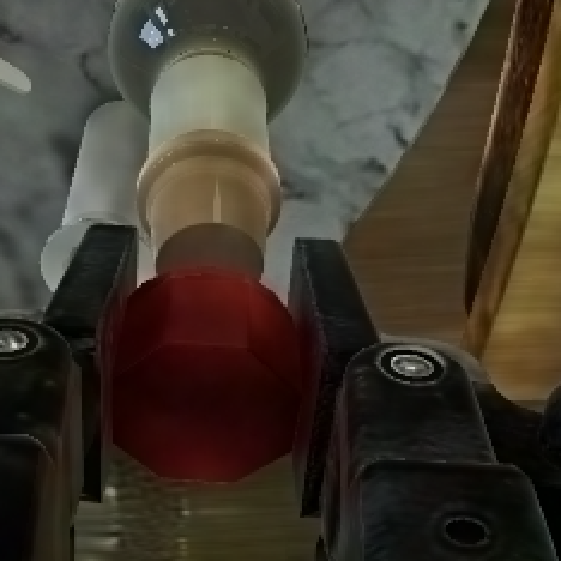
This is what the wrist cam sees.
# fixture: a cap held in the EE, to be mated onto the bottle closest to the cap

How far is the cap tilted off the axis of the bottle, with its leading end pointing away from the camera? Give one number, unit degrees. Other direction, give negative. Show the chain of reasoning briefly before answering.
If it were straight, the cap would be seen about 43° from end-on
It's seen about 40° from end-on
Its tail end leans 43 - 40 = 3° toward the camera, so its leading end points away from the camera
So: 3

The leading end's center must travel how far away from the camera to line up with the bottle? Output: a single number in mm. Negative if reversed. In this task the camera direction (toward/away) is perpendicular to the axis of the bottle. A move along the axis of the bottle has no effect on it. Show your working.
Leading end at [205, 340], bottle at [209, 267]
Gap along the axis ≈ 26.5 mm
Pushed straight on, it lands at [204, 223]
Its miss has a component of 43.6 px toward the camera
Scale that way ≈ 5.04 px/mm
Offset = 43.6 / 5.04 = 8.7 mm
So: 8.7

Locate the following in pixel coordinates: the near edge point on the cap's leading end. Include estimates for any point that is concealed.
[204, 265]

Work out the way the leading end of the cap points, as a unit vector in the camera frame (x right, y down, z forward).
[0.03, -0.44, 0.90]

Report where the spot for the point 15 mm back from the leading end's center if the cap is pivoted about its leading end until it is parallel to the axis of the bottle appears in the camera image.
[205, 425]

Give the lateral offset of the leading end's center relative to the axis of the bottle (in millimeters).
8.7 mm

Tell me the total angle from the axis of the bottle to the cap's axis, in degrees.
4°
